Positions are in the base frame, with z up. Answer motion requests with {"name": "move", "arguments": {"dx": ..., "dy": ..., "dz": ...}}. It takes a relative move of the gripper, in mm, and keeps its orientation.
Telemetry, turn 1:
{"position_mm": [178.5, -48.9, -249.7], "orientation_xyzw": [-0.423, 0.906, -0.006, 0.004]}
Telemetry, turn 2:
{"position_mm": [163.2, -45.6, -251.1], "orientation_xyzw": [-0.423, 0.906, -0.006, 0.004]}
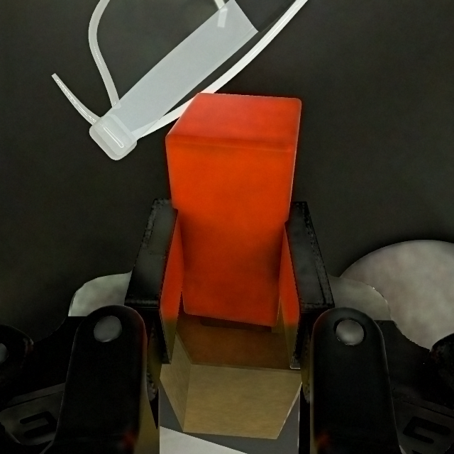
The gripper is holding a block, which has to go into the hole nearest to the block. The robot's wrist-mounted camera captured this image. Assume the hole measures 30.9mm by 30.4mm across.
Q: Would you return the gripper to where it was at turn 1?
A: {"name": "move", "arguments": {"dx": 15.3, "dy": -3.3, "dz": 1.4}}
